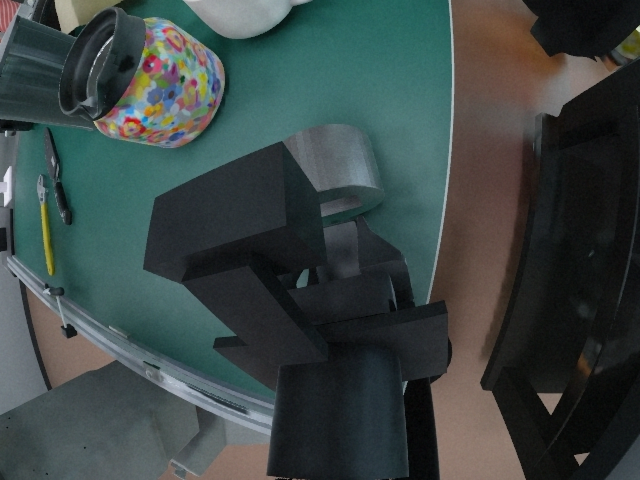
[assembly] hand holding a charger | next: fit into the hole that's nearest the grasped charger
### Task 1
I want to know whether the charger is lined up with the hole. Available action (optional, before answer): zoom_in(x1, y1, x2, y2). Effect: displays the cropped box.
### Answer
zoom_in(280, 170, 410, 300)
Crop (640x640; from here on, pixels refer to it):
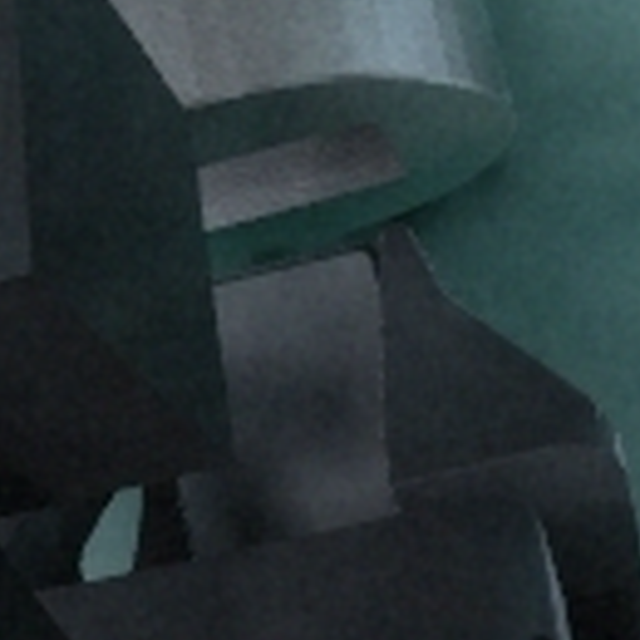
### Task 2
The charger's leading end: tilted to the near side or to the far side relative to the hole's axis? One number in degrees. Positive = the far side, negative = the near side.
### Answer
-10
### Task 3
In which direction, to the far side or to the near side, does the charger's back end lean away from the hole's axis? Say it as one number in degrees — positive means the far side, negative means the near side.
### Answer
10
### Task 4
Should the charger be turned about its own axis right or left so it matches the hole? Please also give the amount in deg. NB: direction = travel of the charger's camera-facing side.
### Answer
Left, 1°
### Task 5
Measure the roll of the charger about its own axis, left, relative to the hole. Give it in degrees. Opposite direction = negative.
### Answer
-1
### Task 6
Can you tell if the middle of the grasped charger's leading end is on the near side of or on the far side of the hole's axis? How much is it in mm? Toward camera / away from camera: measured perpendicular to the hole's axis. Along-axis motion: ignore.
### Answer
Far side, 14.3 mm
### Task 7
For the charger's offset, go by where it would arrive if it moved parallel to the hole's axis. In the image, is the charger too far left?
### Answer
Yes
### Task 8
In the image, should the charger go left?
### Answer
No
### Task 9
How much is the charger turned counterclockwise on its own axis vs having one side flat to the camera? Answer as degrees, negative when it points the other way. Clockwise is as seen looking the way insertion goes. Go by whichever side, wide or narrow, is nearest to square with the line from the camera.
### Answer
12
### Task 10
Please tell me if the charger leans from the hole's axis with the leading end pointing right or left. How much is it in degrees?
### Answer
Left, 1°
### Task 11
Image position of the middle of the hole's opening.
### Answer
(267, 184)
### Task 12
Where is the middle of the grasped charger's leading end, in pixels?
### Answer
(270, 270)
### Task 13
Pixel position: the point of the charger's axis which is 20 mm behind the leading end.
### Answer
(302, 412)
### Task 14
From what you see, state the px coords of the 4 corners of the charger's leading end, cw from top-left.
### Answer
(130, 297), (373, 237), (398, 245), (182, 298)
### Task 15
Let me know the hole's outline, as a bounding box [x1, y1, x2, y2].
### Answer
[107, 119, 413, 239]
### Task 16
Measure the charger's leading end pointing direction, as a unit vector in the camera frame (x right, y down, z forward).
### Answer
[-0.22, -0.98, 0.03]
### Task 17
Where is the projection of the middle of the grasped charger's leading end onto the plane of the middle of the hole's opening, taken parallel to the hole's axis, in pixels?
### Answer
(259, 217)
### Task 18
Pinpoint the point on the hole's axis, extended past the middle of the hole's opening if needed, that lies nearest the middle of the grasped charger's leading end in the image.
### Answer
(278, 240)
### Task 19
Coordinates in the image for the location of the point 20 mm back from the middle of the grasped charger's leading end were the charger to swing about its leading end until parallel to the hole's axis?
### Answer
(298, 411)
